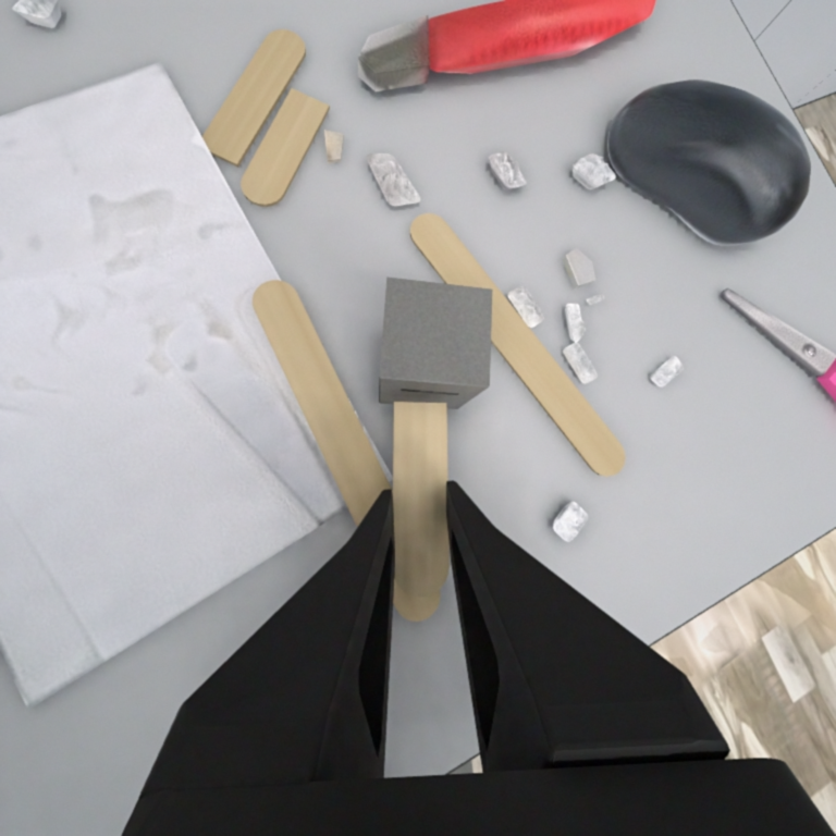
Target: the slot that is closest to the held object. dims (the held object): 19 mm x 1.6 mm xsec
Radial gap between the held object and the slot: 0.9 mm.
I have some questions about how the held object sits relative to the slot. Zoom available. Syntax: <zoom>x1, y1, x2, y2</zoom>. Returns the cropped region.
<zoom>290, 320, 560, 590</zoom>
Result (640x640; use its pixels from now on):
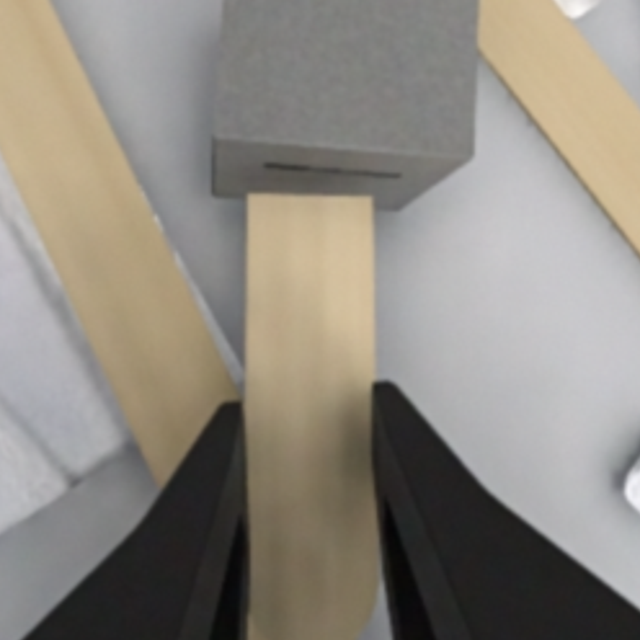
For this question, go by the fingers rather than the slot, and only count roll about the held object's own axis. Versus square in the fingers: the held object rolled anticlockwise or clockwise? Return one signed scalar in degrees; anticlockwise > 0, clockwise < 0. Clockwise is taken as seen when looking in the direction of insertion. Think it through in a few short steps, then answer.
Across its leading end, its midline runs from (247, 195) to (371, 198)
Square in the fingers, that would run from (247, 196) to (372, 196)
So it's rolled about 7° clockwise
So: -7
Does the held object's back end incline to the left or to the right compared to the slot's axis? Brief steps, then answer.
Leading end at (310, 196)
50 mm back along its center line: (311, 541)
If it were straight, that would be at (289, 538)
The difference has a component of 21.6 px to the right
At about 7.01 px/mm, that's 21.6 / 7.01 = 3.1 mm
Its back end leans asin(3.1 / 50) = 4° that way, so its leading end points to the left
So: right
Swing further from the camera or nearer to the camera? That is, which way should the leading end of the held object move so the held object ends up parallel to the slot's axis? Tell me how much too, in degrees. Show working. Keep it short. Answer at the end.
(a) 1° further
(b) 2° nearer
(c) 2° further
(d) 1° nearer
Leading end at (310, 196)
50 mm back along its center line: (311, 541)
If it were straight, that would be at (289, 538)
The difference has a component of 2.6 px nearer to the camera
At about 1.64 px/mm, that's 2.6 / 1.64 = 1.6 mm
Its back end leans asin(1.6 / 50) = 2° that way, so its leading end points further from the camera
So: b
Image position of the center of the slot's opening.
(333, 170)
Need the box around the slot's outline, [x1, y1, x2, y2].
[263, 162, 403, 178]
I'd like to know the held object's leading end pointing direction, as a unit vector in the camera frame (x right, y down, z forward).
[0.00, -0.98, 0.17]
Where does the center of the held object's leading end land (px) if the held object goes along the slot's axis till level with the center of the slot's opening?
(311, 173)
